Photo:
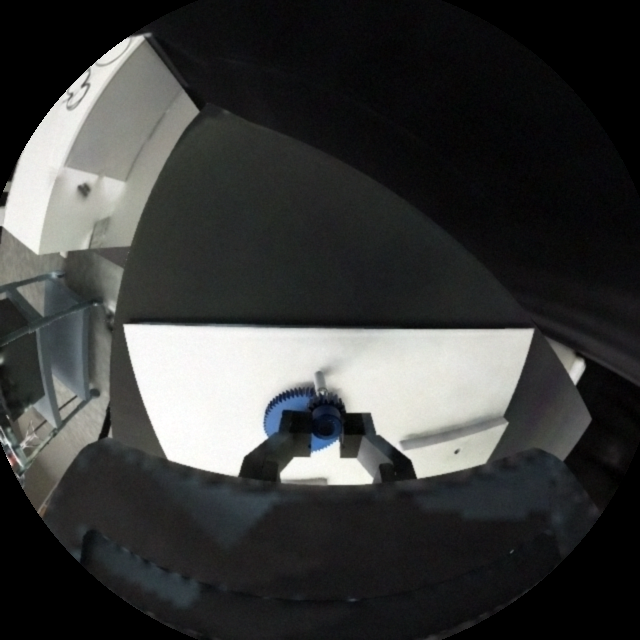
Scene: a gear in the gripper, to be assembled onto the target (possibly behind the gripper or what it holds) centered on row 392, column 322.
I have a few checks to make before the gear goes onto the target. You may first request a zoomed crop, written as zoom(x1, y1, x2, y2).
zoom(270, 350, 370, 450)
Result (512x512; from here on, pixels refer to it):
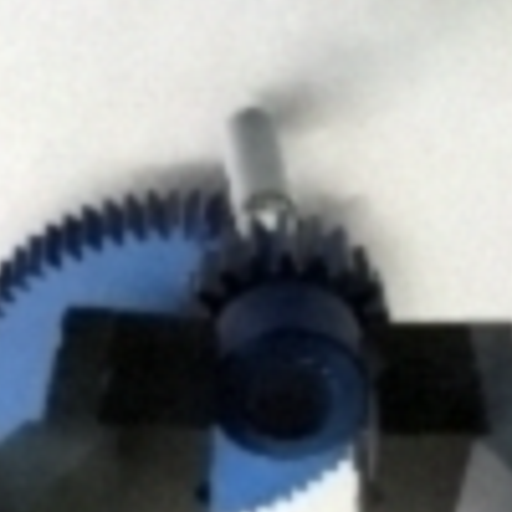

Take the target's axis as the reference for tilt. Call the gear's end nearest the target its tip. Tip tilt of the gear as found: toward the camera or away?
As found, the tip is tilted 11.8° away from the camera.

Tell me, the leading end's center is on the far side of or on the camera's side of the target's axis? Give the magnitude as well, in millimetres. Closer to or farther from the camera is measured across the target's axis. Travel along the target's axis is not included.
2.1 mm to the camera's side

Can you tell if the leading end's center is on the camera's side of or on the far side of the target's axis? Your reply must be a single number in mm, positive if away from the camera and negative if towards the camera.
-2.1

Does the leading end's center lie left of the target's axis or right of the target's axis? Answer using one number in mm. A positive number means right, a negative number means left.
0.0
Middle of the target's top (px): [267, 219]
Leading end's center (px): [283, 300]
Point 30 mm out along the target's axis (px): [299, 380]
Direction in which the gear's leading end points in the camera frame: [-0.01, -0.10, 1.00]
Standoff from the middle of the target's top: 18.9 mm
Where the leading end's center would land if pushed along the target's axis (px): [264, 206]
